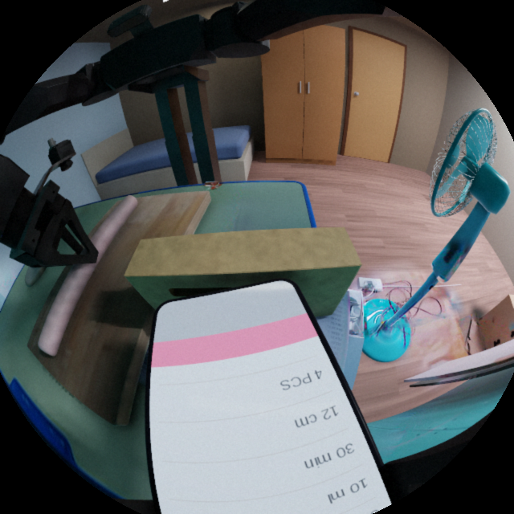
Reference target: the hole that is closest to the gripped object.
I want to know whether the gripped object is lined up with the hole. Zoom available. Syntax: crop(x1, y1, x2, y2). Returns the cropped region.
crop(110, 210, 410, 510)
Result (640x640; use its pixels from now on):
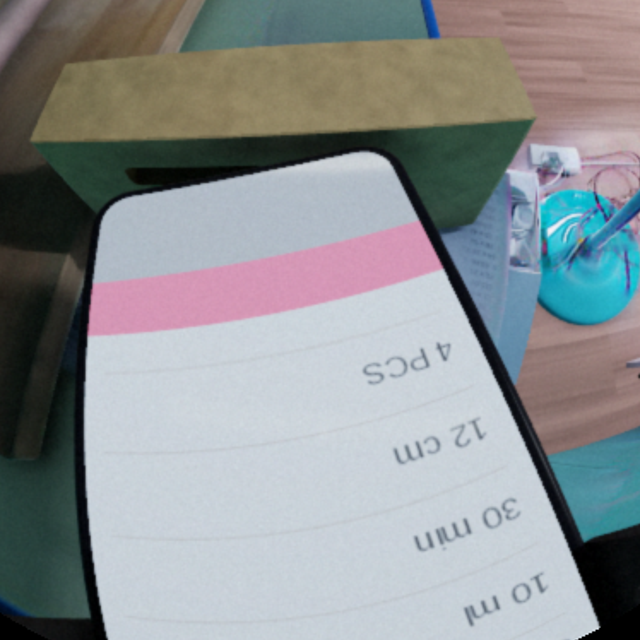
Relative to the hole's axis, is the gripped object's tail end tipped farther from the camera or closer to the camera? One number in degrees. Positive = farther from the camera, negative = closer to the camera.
-14
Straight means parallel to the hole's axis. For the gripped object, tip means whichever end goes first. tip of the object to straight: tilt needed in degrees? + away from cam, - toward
-14°
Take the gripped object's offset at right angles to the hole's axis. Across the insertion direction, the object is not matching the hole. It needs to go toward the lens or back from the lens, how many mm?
Back from the lens, 14 mm.
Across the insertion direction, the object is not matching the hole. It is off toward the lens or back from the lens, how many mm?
Toward the lens, 14 mm.
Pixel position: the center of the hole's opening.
[249, 175]
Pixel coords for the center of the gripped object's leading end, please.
[243, 178]
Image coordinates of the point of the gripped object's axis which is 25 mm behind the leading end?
[255, 263]
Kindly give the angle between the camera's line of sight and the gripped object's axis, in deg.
46
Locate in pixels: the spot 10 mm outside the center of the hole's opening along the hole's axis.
[247, 206]
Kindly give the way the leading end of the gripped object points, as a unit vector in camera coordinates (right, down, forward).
[-0.21, -0.58, 0.79]
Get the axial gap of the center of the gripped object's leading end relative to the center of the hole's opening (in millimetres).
10
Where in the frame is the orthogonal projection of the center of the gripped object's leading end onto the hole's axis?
[247, 204]
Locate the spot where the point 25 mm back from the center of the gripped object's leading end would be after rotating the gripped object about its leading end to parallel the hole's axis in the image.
[236, 275]
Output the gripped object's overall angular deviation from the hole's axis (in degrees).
16
